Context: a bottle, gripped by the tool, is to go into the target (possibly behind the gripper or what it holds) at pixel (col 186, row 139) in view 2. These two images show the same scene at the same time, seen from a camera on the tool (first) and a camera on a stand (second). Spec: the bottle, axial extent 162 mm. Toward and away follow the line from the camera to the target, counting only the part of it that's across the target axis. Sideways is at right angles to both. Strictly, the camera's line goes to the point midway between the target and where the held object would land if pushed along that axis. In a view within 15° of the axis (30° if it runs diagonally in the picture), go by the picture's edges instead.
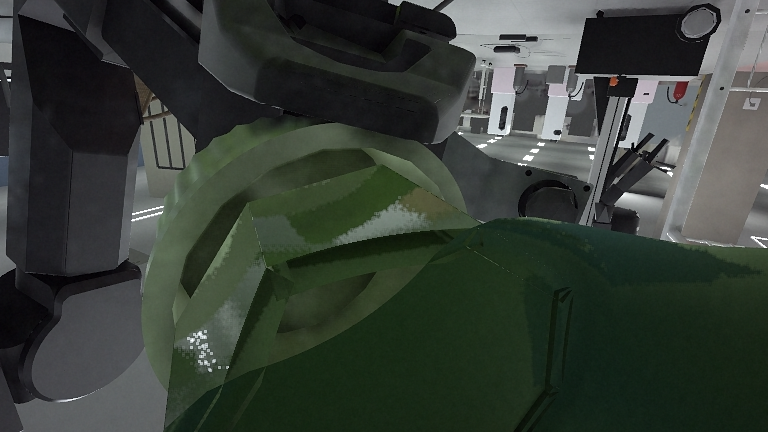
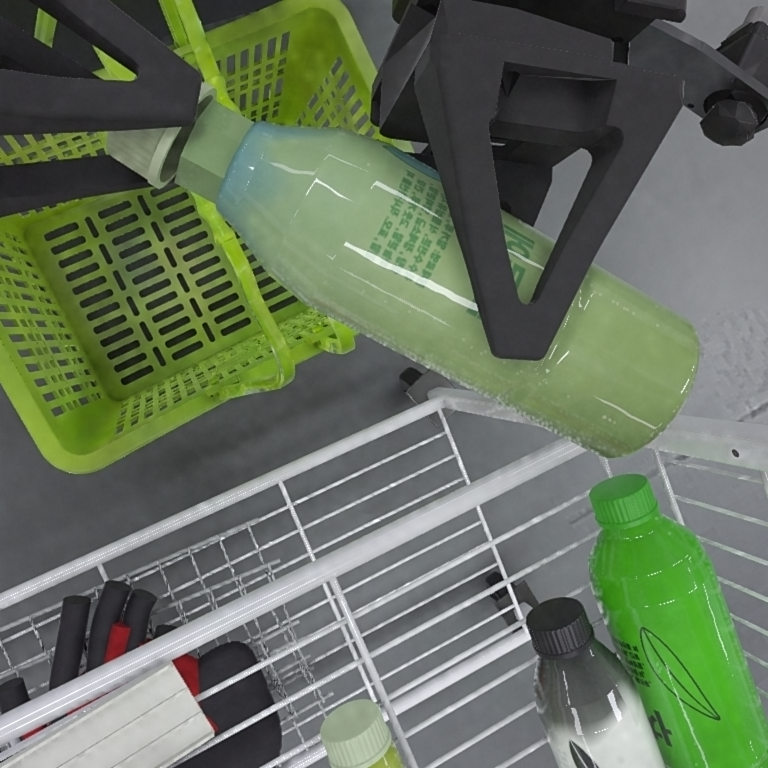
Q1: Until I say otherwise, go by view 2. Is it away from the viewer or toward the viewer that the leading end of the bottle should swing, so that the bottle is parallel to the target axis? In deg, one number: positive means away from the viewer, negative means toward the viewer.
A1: -0.9
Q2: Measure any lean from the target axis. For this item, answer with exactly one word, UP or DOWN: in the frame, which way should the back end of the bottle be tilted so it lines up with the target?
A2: DOWN
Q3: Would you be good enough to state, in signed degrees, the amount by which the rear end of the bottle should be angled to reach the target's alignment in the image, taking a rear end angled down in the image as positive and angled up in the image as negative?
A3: +5.3°
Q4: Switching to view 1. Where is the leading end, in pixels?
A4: (349, 309)
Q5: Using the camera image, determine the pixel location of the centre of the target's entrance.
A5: (342, 292)
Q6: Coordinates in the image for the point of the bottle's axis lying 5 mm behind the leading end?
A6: (370, 346)
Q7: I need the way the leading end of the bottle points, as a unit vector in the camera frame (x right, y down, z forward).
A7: [-0.42, -0.36, 0.83]
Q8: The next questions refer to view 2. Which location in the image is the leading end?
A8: (195, 143)
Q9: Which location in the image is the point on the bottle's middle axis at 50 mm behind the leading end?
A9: (351, 229)
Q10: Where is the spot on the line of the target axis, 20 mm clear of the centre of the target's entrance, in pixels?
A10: (248, 180)
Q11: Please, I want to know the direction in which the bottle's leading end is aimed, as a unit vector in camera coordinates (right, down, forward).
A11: [-0.87, -0.44, -0.21]
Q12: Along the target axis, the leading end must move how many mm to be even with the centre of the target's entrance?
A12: 2.8 mm
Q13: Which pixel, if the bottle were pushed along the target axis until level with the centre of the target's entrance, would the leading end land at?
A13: (187, 137)
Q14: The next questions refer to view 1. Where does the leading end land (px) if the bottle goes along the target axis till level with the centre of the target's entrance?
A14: (337, 294)
